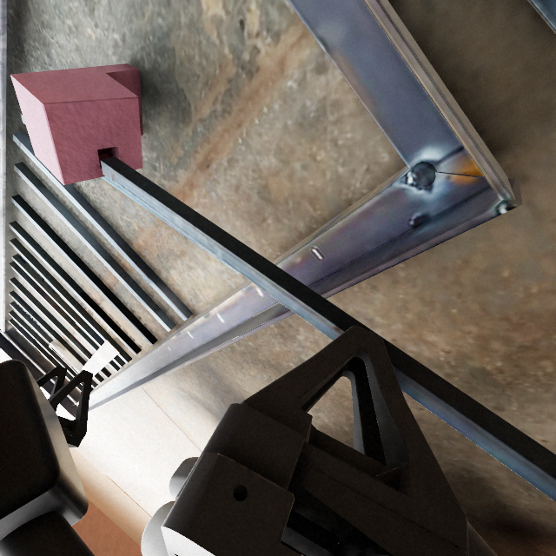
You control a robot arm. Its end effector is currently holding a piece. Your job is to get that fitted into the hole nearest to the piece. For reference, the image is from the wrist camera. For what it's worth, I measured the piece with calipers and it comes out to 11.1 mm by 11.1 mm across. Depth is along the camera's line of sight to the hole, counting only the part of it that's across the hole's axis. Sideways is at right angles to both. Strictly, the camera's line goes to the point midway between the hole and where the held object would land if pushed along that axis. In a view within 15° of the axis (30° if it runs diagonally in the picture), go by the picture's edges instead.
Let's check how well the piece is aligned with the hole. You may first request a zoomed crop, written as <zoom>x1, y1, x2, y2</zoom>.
<zoom>50, 120, 150, 220</zoom>
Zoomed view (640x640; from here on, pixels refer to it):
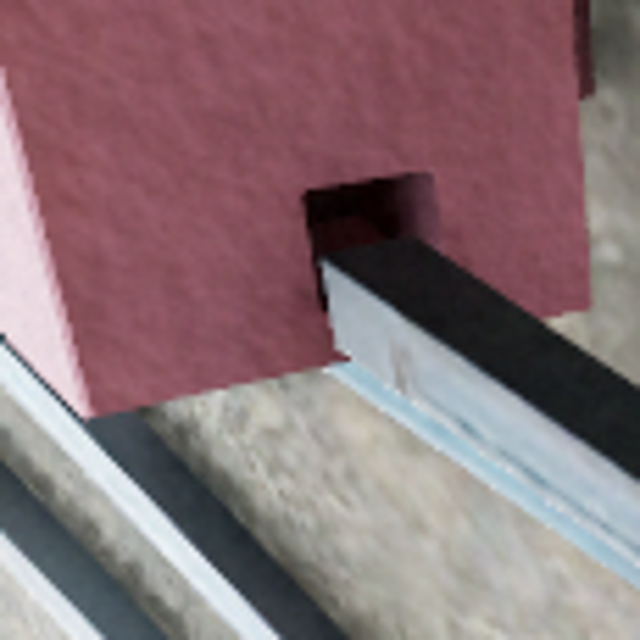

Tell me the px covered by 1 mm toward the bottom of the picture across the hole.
9.0

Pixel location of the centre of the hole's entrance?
[377, 243]

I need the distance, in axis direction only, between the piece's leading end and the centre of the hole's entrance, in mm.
7

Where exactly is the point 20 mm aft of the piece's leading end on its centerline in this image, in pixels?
[486, 368]

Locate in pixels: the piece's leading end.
[374, 290]

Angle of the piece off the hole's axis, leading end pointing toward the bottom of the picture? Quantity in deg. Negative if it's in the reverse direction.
+5

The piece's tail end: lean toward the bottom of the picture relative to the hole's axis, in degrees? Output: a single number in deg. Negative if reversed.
-5

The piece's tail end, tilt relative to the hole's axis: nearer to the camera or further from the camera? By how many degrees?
0 degrees

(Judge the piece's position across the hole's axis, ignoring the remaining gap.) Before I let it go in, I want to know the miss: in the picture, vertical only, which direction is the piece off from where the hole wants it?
Down

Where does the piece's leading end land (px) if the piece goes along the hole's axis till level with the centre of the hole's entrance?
[340, 259]

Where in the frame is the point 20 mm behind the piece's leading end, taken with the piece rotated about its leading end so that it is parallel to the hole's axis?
[474, 381]

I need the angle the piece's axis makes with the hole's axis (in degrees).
5
